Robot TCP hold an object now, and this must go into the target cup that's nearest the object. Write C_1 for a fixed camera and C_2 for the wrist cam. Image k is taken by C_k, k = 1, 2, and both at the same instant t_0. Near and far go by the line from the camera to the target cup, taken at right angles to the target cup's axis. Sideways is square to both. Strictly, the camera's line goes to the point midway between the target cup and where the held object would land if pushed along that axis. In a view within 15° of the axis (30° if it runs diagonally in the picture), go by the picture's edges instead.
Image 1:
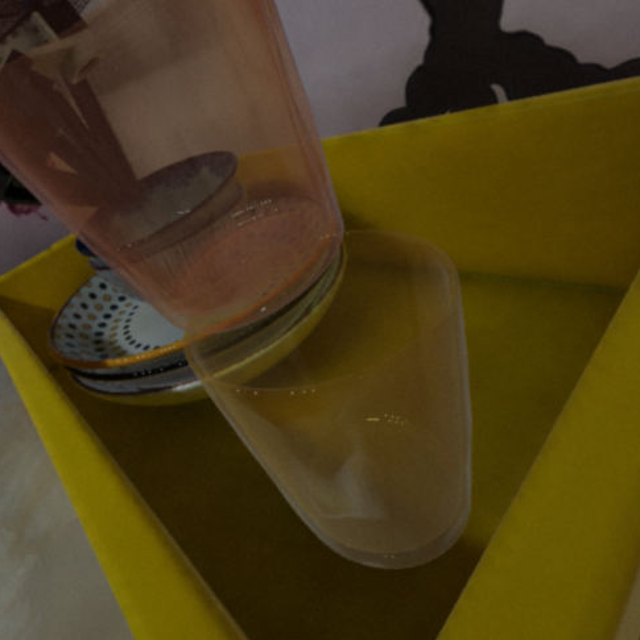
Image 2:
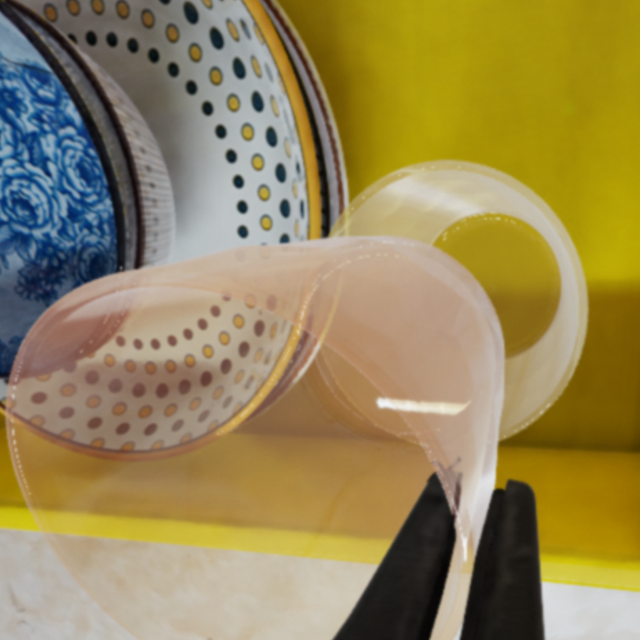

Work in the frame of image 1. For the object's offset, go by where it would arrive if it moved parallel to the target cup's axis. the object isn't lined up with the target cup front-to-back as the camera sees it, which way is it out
back, away from the camera

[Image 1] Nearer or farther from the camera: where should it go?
nearer

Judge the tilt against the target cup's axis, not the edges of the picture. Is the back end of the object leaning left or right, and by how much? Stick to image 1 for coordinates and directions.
Left, 8.2°

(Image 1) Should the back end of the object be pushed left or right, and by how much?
Right, 8.2°

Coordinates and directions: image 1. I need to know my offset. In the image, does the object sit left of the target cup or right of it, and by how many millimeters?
Left of it, 11.7 mm

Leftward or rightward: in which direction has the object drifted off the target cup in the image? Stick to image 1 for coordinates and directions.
Leftward

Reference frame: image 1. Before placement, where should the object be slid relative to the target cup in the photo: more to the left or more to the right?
It should be slid more to the right.

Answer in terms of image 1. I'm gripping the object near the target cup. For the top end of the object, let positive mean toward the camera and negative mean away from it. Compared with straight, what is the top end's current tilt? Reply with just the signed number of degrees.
3.6

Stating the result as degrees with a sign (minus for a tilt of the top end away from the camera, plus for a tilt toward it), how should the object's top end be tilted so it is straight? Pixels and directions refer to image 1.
-3.6°

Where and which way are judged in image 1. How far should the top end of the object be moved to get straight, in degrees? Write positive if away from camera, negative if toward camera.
+3.6°
